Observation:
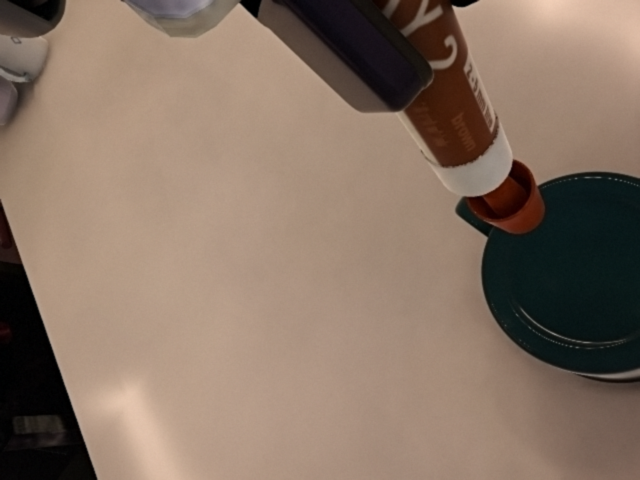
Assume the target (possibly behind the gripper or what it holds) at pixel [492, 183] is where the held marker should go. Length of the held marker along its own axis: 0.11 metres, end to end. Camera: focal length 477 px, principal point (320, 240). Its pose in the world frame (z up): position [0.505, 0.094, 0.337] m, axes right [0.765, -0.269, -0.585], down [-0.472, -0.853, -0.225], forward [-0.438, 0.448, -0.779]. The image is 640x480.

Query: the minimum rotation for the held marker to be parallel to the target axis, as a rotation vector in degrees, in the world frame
[3, -7, 0]
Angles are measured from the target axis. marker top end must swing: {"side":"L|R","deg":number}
{"side":"L","deg":5}
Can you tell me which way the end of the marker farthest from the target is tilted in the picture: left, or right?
Right
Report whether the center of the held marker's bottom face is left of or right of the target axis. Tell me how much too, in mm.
left, 0.2 mm
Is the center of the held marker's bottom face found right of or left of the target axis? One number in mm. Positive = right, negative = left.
-0.2
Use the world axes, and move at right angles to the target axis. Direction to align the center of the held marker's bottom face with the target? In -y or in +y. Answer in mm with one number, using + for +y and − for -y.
-0.2
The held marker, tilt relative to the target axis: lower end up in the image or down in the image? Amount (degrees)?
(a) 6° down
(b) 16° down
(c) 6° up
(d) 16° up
a
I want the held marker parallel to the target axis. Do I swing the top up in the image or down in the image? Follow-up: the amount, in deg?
down, 6°
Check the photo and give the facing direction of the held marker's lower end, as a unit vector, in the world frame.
[-0.12, -0.06, -0.99]
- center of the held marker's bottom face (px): (475, 166)
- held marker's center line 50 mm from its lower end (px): (402, 29)
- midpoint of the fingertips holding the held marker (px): (448, 39)
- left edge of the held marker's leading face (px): (440, 173)
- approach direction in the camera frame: [0.58, 0.23, 0.78]
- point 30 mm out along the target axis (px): (451, 140)
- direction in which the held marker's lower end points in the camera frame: [0.50, 0.33, 0.80]
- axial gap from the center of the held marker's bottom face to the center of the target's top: 13.4 mm
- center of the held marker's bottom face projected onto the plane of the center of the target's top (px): (492, 183)
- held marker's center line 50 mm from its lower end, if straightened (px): (377, 63)
